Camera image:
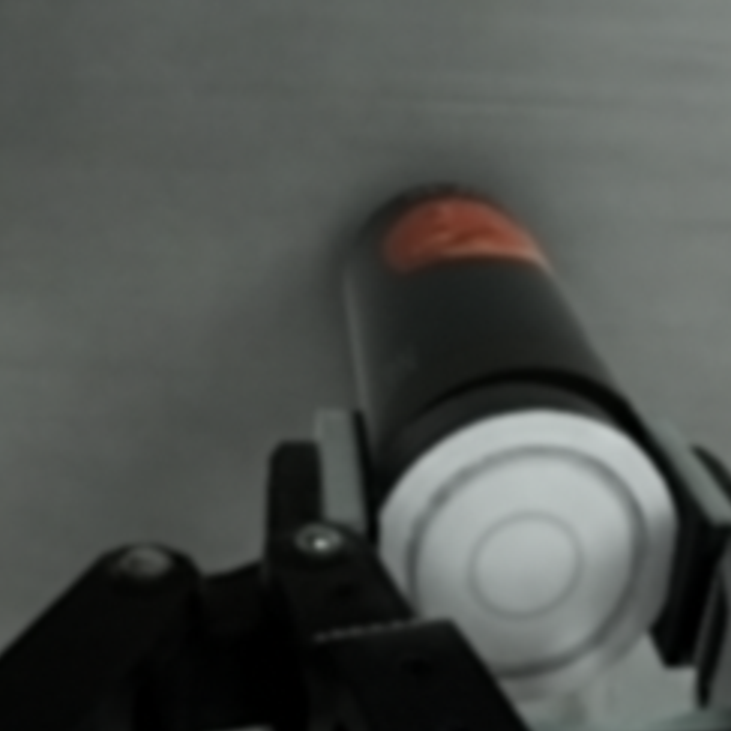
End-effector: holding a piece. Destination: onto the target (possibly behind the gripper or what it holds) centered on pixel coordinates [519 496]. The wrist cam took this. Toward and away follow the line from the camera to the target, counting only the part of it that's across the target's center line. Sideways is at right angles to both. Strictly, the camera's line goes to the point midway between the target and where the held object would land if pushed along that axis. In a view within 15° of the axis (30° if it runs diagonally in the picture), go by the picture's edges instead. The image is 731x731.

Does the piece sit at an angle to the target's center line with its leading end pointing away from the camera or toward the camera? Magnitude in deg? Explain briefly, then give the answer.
Leading end at (506, 527)
10 mm back along its center line: (521, 557)
If it were straight, that would be at (519, 570)
The difference has a component of 10.7 px toward the camera
At about 6.21 px/mm, that's 10.7 / 6.21 = 1.7 mm
Its tail end leans asin(1.7 / 10) = 10° that way, so its leading end points away from the camera
=> away, 10°

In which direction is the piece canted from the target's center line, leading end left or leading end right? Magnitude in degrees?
left, 4°
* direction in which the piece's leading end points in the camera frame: [0.03, -0.17, 0.99]
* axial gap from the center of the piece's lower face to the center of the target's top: 6.6 mm
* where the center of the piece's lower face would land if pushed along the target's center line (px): (498, 501)
